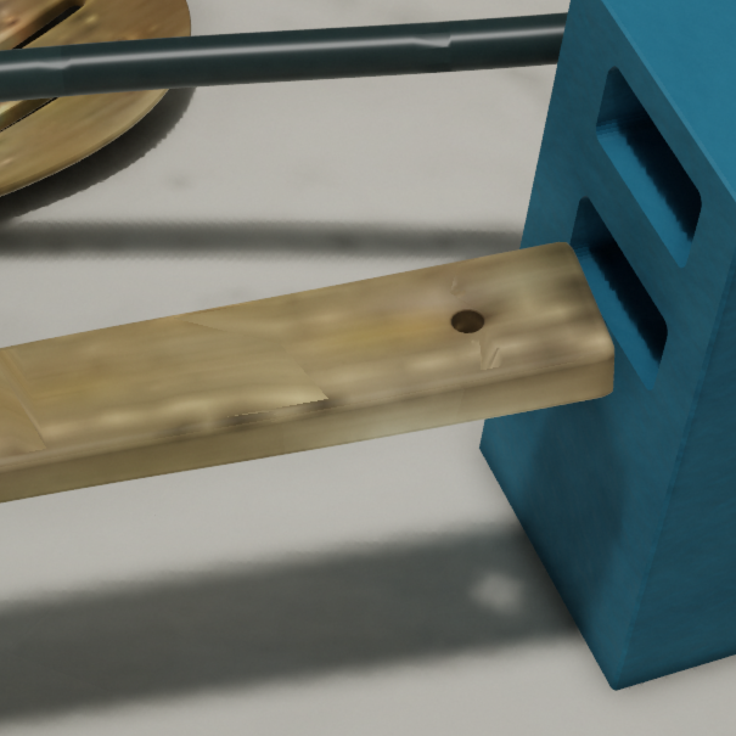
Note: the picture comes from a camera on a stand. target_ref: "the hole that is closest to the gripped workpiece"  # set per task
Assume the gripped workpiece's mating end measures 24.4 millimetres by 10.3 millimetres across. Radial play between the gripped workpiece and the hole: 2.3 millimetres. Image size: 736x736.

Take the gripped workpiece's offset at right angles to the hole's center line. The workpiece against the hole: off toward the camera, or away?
toward the camera

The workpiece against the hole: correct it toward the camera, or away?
away

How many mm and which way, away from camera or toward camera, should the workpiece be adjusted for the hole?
4.6 mm away from the camera.

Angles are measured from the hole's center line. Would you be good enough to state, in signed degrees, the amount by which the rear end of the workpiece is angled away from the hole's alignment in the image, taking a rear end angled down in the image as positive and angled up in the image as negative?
-2°

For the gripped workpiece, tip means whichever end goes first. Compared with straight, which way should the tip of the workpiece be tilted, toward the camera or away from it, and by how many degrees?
Away from the camera, 11°

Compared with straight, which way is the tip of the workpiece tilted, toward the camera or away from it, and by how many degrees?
Toward the camera, 11°

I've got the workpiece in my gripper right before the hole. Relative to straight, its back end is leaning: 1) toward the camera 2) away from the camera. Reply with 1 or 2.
2

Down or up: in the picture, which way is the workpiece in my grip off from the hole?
down

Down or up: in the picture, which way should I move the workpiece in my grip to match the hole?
up

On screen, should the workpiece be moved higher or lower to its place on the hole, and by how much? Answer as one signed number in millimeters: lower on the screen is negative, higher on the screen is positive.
+2.6 mm
